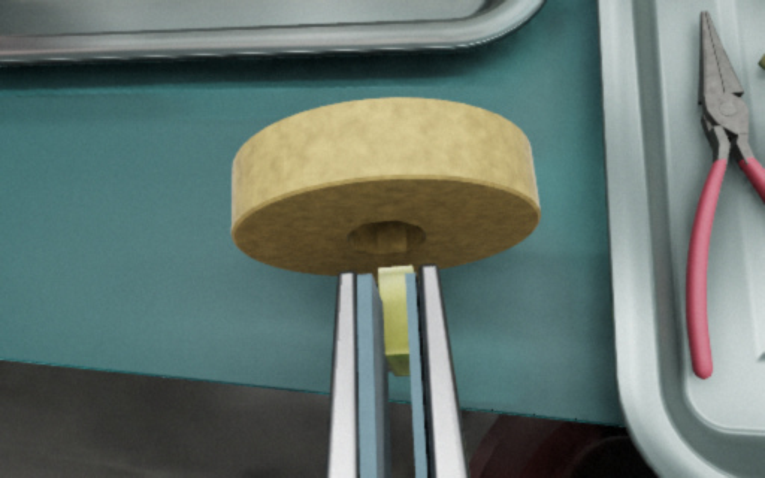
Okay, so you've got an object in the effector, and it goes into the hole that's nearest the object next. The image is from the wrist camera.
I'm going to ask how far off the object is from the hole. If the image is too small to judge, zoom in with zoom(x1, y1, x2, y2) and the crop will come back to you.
zoom(260, 130, 520, 390)
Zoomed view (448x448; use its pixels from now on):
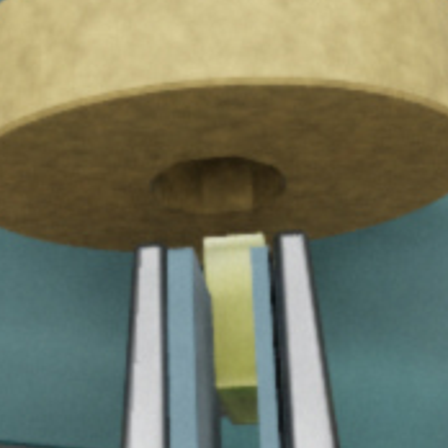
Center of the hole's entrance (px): [218, 187]
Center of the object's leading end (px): [242, 264]
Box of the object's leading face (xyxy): [203, 231, 277, 293]
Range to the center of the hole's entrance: 15.7 cm
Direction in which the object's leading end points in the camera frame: [-0.04, -0.92, 0.39]
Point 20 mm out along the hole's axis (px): [227, 321]
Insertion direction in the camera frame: [-0.06, -0.95, 0.31]
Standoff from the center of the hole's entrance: 12.1 mm
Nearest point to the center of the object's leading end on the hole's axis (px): [223, 266]
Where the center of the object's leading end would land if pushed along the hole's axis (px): [237, 185]
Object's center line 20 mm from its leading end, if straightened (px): [253, 405]
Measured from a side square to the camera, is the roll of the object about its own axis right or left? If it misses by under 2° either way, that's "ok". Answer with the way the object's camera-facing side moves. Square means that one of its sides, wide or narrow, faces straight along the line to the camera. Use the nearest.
Left
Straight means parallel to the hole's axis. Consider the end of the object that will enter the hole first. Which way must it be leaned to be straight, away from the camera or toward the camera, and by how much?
Toward the camera, 5°
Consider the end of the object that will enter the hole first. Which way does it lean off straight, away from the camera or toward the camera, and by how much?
Away from the camera, 5°
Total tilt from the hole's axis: 5°
